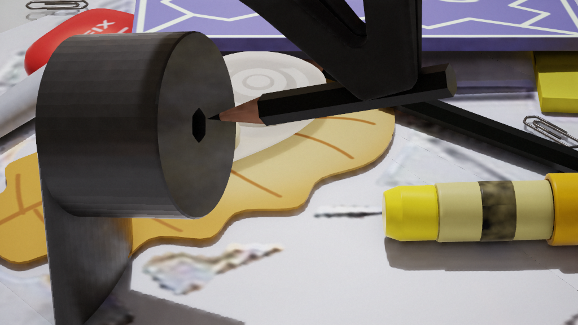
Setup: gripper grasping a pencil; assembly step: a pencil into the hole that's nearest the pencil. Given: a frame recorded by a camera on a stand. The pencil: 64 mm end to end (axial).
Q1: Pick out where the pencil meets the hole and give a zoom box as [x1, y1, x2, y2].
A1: [140, 40, 320, 220]
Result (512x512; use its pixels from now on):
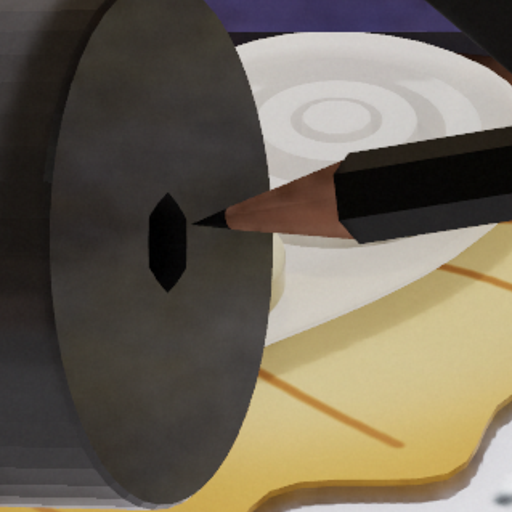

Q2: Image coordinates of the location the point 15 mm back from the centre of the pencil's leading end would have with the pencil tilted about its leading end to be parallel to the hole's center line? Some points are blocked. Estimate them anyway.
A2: [349, 223]

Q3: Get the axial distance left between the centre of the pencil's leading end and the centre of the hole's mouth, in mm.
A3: 2.7

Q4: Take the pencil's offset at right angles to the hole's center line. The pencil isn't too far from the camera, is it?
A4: No, it isn't.

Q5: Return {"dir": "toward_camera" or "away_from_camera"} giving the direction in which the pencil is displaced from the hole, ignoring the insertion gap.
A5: {"dir": "toward_camera"}

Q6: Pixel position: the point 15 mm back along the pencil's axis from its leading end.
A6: [343, 200]

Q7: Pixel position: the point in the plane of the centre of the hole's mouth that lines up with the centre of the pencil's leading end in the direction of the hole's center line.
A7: [162, 224]

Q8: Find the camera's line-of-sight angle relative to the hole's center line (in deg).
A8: 65

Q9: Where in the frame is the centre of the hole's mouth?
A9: [167, 242]

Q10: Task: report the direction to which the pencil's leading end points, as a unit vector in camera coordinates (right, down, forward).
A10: [-0.90, 0.13, 0.43]

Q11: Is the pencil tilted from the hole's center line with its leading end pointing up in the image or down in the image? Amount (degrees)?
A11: 8° down

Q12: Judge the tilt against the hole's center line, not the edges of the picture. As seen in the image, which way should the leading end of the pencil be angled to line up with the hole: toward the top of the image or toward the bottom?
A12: top

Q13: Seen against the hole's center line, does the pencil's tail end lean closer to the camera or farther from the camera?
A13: Closer

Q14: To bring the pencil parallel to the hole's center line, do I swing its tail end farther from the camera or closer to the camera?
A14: Farther

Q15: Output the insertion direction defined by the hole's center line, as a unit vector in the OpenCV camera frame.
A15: [-0.93, -0.01, 0.37]

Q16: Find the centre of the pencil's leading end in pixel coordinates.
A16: [190, 224]
